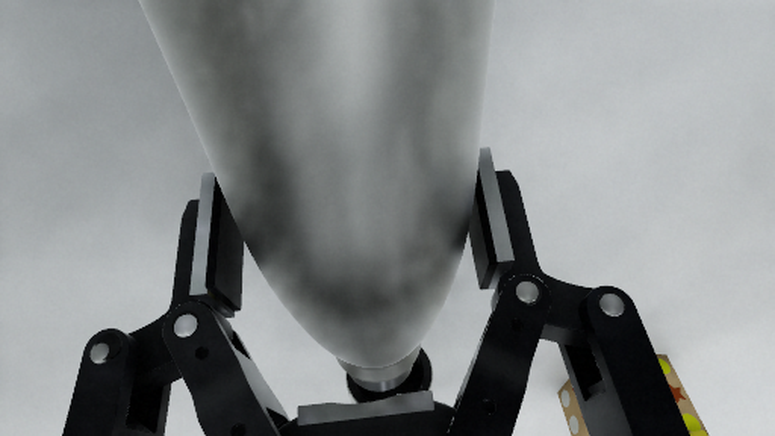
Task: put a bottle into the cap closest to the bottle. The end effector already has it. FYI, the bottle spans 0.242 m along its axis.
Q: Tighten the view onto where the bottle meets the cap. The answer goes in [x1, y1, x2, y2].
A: [220, 110, 530, 420]
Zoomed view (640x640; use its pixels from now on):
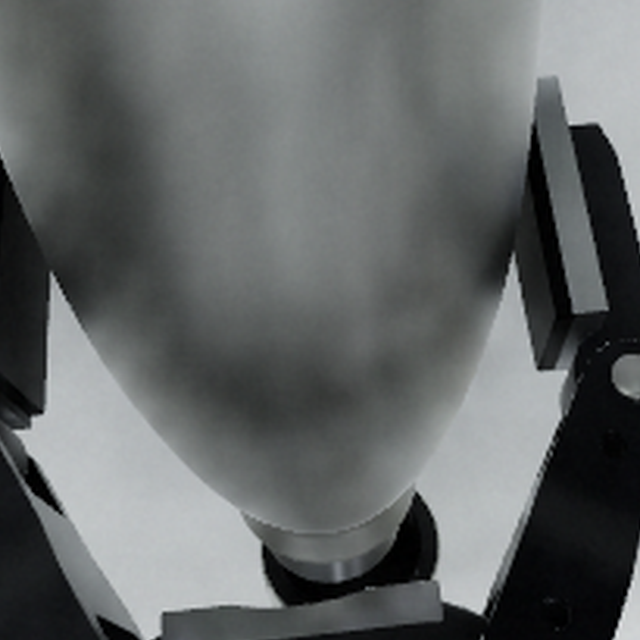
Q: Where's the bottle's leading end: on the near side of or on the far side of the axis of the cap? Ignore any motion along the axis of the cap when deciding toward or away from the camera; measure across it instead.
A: far side
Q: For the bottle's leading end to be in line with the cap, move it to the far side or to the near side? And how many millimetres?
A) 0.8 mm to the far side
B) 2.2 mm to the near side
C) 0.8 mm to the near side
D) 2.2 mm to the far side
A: B
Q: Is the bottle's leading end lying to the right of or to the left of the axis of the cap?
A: left
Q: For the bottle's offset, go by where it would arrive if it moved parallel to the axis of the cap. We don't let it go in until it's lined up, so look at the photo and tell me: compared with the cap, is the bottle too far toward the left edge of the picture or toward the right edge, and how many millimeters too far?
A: Toward the left edge, 3.7 mm
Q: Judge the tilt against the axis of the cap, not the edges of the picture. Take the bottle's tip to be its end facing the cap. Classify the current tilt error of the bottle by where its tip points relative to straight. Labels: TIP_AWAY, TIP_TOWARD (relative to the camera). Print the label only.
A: TIP_AWAY
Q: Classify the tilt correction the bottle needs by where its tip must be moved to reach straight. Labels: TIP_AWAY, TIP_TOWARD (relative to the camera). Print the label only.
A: TIP_TOWARD
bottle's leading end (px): (330, 513)
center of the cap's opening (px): (349, 539)
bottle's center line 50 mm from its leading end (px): (314, 400)
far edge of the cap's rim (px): (342, 476)
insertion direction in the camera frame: [0.05, 0.71, 0.70]
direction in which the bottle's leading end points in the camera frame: [0.05, 0.65, 0.76]
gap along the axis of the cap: 8.9 mm
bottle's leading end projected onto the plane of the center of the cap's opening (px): (333, 532)
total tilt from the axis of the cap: 5°
